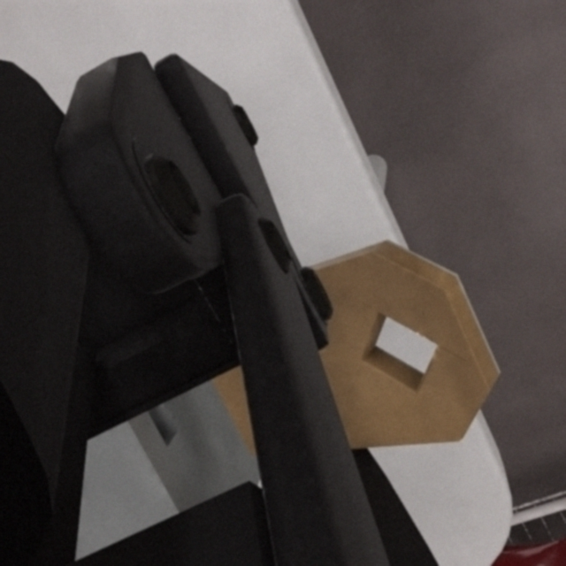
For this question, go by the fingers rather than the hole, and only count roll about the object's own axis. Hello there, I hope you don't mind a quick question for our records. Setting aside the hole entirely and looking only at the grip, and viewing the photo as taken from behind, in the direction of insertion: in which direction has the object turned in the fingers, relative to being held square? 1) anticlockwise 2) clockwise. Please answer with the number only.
2
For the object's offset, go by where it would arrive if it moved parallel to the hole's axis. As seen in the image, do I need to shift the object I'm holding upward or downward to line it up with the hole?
upward
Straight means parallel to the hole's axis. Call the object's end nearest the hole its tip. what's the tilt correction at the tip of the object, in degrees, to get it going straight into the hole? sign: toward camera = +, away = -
+25°
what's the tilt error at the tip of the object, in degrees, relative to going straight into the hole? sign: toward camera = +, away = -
-25°
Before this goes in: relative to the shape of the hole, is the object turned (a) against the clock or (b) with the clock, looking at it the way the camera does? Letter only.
b
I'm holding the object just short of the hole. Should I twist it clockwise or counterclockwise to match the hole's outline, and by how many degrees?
Counterclockwise, 2 degrees.
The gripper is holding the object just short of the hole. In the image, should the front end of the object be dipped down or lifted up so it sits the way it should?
down
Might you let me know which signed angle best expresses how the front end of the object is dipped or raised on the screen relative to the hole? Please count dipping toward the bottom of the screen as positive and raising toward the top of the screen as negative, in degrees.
-5°
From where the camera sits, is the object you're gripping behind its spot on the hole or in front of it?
In front
